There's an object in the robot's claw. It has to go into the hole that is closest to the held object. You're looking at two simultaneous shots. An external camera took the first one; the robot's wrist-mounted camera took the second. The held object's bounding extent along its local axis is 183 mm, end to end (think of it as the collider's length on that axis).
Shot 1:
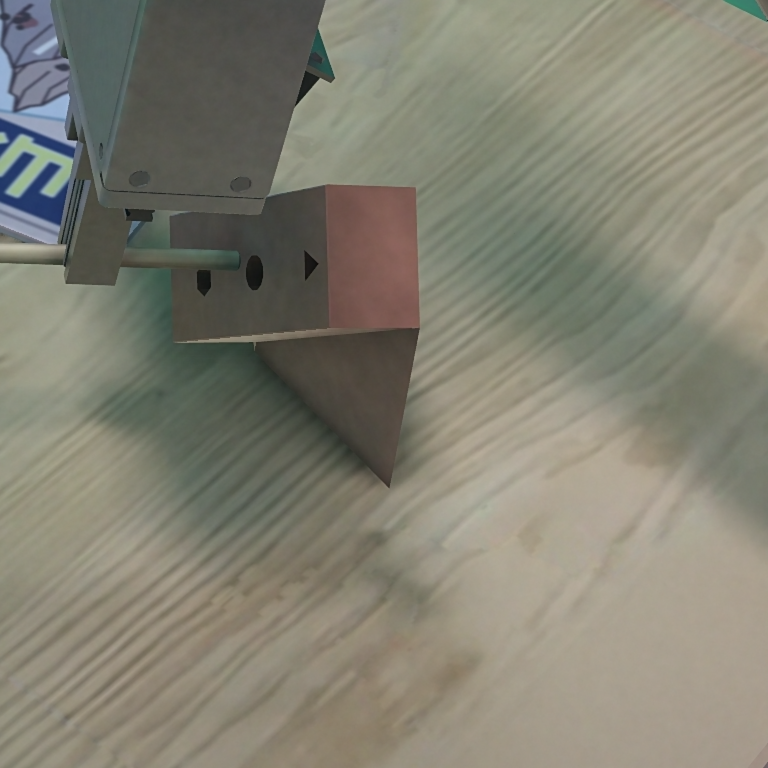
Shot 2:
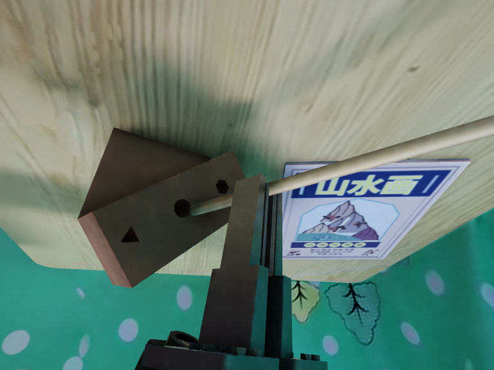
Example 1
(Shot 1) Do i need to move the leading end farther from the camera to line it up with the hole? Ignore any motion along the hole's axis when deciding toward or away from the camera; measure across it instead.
no
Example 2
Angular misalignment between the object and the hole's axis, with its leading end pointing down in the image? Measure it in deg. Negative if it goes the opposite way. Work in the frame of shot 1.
1
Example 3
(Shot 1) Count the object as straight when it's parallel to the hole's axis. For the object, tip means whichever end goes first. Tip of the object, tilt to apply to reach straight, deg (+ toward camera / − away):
-13°
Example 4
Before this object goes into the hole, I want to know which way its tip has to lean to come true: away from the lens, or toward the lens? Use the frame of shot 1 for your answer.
Away from the lens
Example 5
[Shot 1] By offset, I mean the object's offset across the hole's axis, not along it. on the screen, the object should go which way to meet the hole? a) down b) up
a
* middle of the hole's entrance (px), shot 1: x=254, y=272
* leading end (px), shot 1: x=238, y=261
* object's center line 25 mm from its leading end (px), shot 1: x=160, y=258
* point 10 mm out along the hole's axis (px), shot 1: x=226, y=272
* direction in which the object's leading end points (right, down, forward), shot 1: [0.94, 0.02, 0.33]
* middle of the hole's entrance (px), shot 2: x=182, y=208
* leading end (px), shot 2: x=192, y=210
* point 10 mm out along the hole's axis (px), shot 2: x=191, y=205
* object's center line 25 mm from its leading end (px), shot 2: x=224, y=201
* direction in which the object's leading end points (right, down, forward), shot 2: [-0.79, 0.25, 0.56]
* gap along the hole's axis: 3.7 mm
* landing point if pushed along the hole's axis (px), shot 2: x=189, y=211
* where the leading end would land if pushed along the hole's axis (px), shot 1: x=249, y=261
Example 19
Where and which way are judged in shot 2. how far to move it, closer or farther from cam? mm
closer, 4.0 mm
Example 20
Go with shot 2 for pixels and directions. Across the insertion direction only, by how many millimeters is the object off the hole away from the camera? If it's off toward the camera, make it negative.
+4.0 mm
